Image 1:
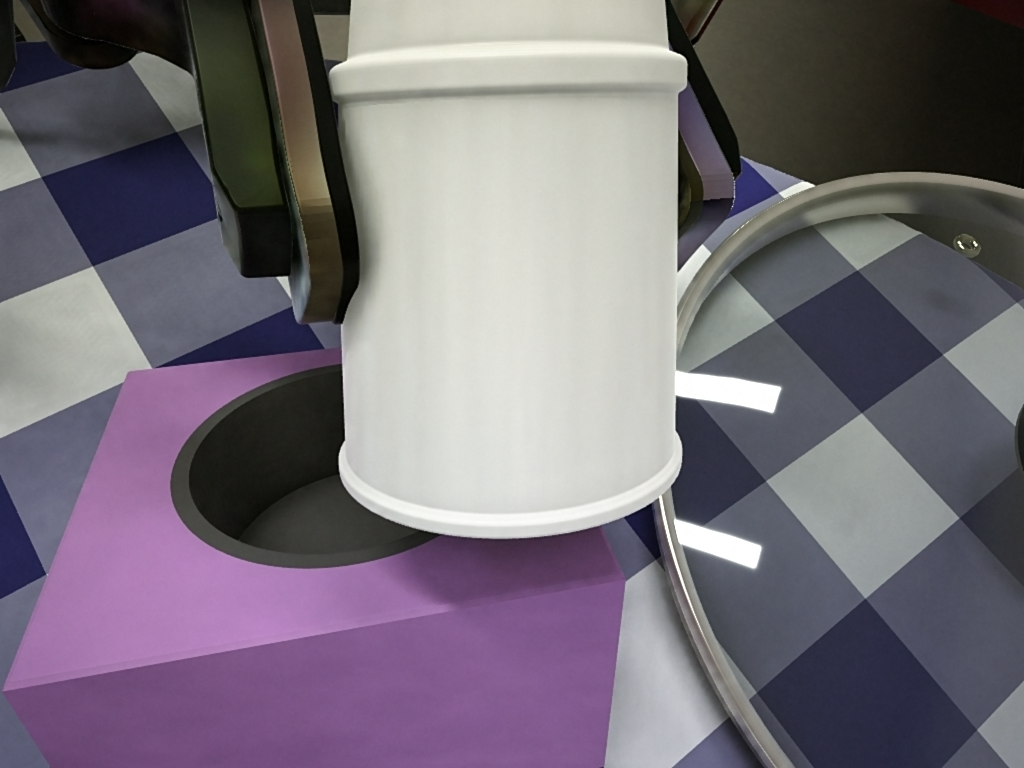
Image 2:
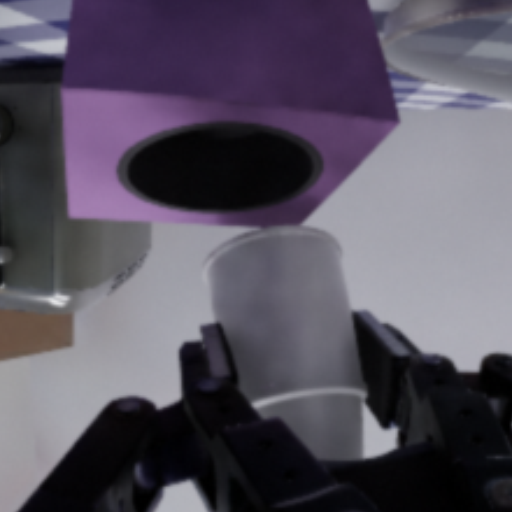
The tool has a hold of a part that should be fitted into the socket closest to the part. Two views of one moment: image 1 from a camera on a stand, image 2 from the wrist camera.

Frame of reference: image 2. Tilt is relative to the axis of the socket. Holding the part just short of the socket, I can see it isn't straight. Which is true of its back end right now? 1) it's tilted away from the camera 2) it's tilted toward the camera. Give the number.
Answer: 2

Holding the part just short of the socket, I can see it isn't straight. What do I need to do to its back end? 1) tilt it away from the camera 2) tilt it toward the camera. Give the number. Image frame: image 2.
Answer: 1

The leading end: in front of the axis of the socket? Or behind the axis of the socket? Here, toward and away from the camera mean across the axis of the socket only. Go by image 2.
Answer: behind

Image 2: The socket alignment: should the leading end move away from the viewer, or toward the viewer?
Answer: toward

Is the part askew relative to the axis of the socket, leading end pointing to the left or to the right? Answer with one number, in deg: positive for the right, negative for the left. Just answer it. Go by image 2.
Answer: -6

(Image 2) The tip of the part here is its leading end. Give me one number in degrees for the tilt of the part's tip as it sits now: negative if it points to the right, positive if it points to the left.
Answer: +6°
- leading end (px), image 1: x=511, y=452
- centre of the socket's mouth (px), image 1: x=346, y=446
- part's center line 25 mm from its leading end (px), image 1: x=506, y=272
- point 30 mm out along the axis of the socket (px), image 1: x=321, y=291
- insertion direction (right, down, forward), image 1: [0.01, 0.83, 0.56]
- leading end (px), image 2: x=272, y=263
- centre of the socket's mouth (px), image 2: x=220, y=174
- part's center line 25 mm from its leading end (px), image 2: x=285, y=334
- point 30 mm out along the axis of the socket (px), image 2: x=224, y=279
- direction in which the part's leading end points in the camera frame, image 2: [-0.05, -0.83, 0.55]
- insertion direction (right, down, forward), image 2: [0.01, -0.94, 0.34]
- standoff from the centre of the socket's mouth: 16.2 mm
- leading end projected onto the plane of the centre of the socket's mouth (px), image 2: x=269, y=216
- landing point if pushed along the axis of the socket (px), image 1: x=511, y=537

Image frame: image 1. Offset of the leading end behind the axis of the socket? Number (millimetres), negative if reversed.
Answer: -26.5
